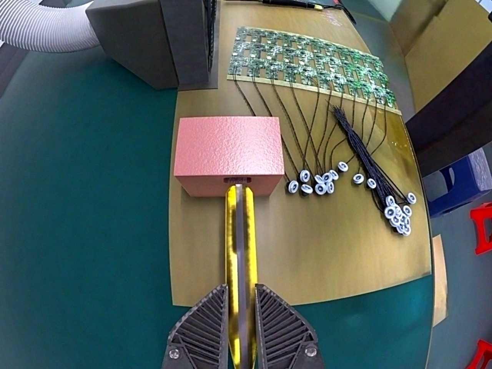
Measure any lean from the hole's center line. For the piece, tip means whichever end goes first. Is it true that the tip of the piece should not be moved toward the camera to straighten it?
No
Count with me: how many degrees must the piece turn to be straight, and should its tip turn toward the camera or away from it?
15 degrees, toward the camera.
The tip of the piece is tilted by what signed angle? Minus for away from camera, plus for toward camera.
-15°
